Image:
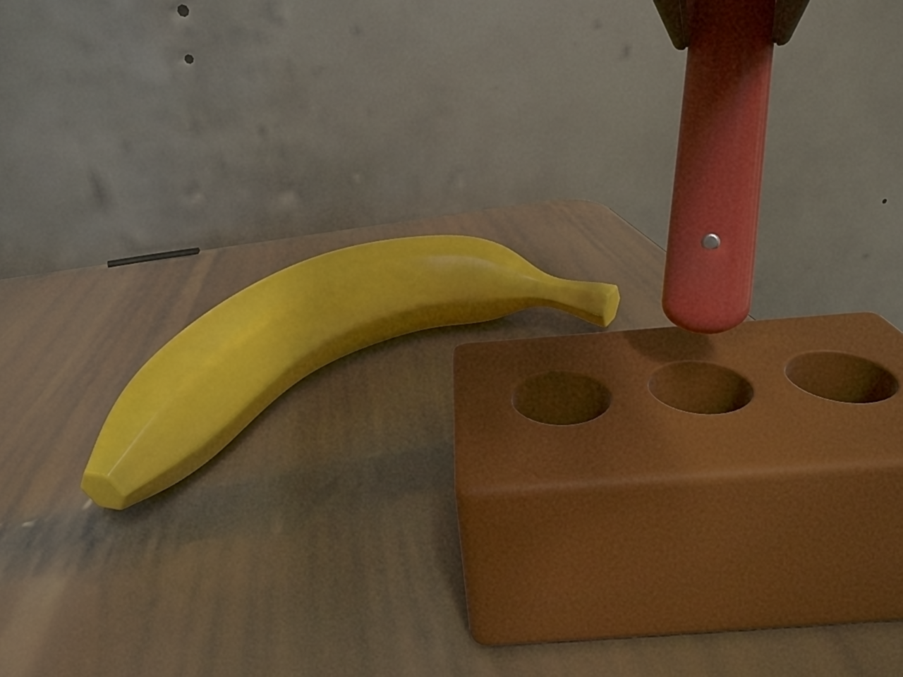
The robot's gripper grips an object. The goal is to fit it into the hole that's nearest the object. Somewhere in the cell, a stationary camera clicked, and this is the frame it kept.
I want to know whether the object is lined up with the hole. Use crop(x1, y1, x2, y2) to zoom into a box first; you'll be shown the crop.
crop(373, 0, 903, 530)
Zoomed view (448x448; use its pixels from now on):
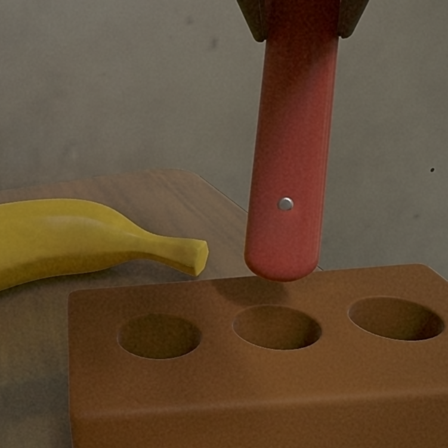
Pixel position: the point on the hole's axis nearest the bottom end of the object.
[278, 290]
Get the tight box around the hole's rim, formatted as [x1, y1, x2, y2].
[232, 305, 321, 349]
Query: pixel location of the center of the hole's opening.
[275, 325]
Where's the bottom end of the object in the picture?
[278, 280]
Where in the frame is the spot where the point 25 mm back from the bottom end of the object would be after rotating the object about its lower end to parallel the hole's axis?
[286, 179]
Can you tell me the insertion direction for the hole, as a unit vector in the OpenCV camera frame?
[0.10, 0.88, 0.46]
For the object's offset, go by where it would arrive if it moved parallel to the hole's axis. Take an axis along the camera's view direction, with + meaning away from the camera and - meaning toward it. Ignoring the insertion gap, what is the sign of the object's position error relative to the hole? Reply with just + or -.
+
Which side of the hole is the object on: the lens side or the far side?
the far side
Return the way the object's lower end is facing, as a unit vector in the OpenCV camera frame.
[-0.03, 0.98, 0.17]
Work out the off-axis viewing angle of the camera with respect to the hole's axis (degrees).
58
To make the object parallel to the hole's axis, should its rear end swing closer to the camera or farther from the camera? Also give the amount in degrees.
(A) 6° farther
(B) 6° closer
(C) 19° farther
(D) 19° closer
D
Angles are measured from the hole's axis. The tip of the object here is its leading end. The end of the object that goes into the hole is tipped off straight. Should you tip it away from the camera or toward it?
away
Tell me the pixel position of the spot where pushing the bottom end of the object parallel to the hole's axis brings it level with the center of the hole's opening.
[275, 315]
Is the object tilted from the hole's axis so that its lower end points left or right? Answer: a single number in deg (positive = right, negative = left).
-1
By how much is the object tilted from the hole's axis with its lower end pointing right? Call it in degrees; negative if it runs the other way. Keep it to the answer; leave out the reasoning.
-1
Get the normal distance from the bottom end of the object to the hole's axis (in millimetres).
4.7
